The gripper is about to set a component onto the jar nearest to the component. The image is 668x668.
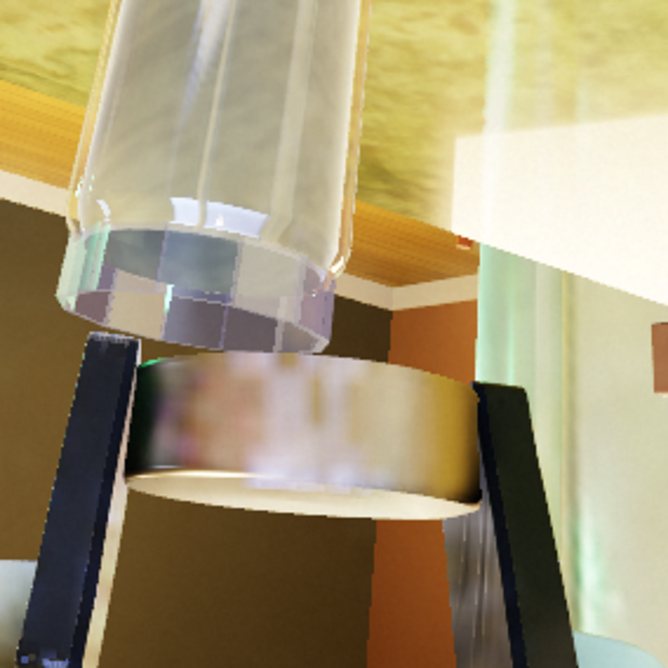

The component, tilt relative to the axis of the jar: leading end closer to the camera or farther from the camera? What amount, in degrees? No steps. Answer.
4° farther
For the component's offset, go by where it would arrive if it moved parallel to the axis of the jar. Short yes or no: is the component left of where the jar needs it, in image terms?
No
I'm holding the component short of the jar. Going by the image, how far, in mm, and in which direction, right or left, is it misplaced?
15.8 mm, right
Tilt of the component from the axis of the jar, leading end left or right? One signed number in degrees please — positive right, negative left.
-4
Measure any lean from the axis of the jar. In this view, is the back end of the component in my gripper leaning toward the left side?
No
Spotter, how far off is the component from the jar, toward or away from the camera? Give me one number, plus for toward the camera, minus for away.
+7.6 mm
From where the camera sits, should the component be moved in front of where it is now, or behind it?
behind
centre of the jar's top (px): (191, 326)
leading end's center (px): (300, 391)
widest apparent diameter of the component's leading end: 352 px
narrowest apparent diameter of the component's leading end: 65 px
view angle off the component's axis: 80°
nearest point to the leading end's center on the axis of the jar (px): (183, 378)
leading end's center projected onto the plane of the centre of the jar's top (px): (306, 335)
